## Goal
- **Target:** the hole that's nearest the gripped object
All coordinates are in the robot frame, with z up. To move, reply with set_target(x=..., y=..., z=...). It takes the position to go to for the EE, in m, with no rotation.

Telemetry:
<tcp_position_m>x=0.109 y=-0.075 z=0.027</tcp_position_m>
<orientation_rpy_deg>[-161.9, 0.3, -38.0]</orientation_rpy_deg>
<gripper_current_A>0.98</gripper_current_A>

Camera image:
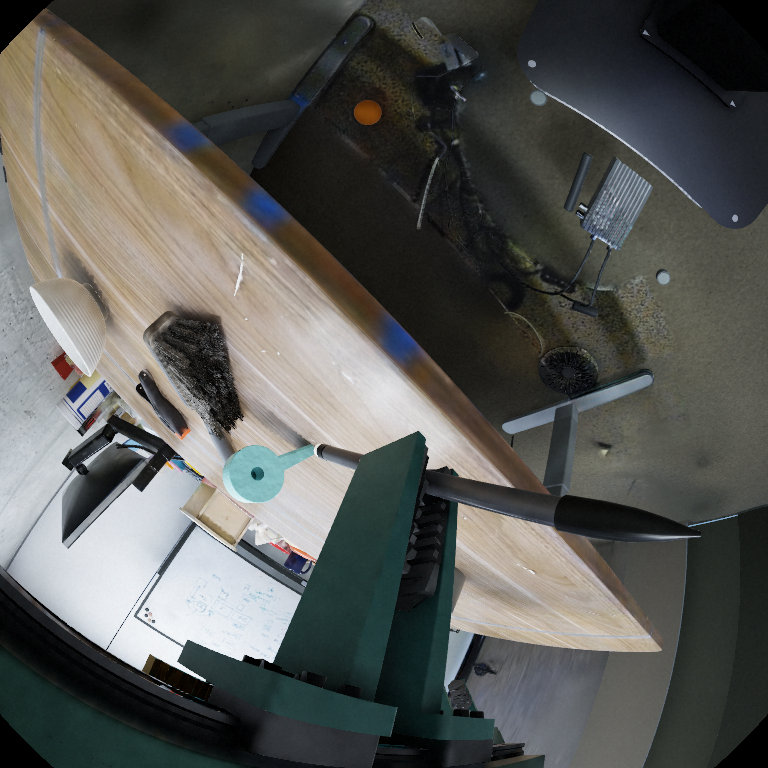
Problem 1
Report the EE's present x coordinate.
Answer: 0.109 m

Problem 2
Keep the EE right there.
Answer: set_target(x=0.109, y=-0.075, z=0.027)
